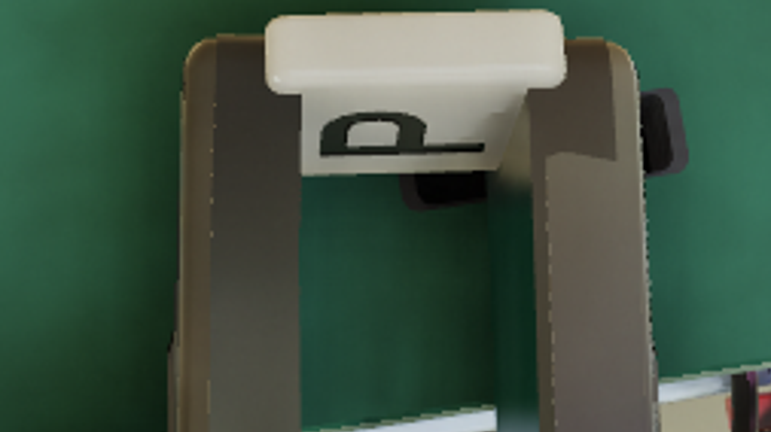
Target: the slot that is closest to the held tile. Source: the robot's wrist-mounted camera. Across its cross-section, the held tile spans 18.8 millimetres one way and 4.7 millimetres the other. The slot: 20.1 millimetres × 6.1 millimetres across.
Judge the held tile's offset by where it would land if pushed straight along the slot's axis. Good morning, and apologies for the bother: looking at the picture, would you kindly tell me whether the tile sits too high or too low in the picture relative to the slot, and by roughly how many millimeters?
Too low, by 2 mm
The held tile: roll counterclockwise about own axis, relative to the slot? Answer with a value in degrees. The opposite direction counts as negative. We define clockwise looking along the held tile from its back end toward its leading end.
-6
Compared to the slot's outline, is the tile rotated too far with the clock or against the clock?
with
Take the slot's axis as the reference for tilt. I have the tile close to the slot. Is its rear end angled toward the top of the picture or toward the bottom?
Top
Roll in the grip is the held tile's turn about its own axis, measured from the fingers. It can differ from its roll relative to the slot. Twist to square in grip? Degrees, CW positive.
+2°
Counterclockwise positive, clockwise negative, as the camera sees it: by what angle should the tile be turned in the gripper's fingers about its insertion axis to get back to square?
-2°
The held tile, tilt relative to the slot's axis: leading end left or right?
left
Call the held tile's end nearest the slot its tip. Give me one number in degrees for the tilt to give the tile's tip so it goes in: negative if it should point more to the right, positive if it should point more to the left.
-3°
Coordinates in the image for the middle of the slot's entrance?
(541, 149)
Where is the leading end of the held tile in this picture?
(395, 145)
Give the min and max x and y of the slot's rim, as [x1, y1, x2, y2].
[407, 92, 675, 207]
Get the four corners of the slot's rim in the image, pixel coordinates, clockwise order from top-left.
(407, 130), (661, 92), (675, 169), (419, 207)
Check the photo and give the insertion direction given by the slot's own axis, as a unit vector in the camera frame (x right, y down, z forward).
[0.00, 0.19, 0.98]
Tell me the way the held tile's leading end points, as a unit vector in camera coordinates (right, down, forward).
[-0.06, 0.36, 0.93]
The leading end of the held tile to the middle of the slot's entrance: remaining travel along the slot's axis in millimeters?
Hard to tell when looking along the axis: about 8 to 25 mm. A look from the side would settle it.
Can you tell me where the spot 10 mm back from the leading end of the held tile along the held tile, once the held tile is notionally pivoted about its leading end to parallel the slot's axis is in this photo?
(398, 120)
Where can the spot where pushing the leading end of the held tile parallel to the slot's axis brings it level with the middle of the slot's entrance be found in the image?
(392, 172)
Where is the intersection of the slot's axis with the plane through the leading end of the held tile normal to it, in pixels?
(557, 119)
